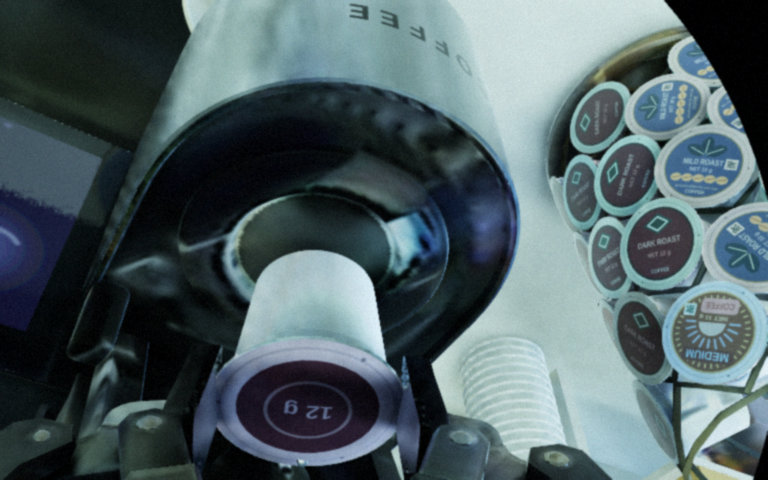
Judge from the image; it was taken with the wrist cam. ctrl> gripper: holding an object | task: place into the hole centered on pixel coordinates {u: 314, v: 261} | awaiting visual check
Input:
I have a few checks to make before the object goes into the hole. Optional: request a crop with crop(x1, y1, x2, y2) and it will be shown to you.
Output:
crop(130, 130, 470, 470)
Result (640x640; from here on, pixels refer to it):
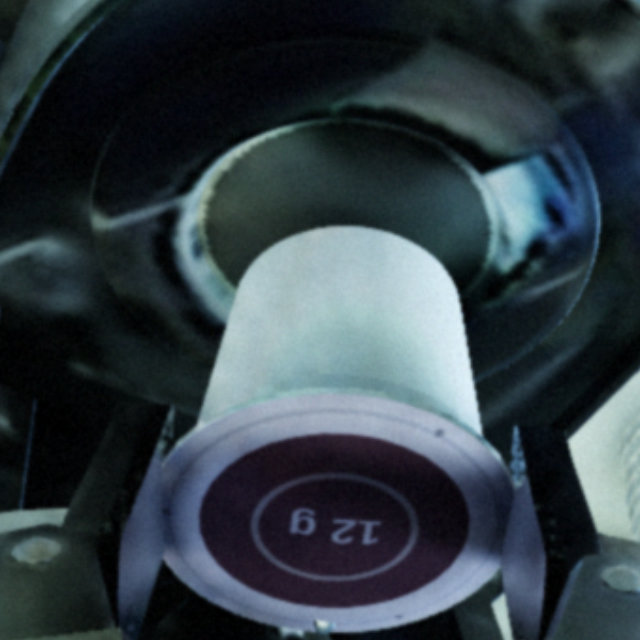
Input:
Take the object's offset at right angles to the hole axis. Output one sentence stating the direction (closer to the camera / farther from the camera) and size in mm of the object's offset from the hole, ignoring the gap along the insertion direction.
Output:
The object is 4.4 mm farther from the camera.
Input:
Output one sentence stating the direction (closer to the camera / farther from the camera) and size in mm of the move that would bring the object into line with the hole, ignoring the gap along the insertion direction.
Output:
Move it 4.4 mm closer to the camera.
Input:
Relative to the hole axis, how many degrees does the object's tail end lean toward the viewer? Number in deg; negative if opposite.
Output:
4
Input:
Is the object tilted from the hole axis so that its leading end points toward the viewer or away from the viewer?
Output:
Away
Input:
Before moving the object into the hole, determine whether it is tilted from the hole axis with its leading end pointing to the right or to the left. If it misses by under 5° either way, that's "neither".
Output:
neither
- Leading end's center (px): (348, 310)
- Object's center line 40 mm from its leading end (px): (337, 501)
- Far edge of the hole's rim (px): (341, 357)
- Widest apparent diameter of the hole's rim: 327 px
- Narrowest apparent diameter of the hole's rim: 234 px
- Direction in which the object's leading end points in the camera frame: [-0.04, -0.61, 0.79]
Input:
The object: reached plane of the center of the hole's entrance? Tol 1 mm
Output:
No
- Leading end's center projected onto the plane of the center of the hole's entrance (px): (350, 267)
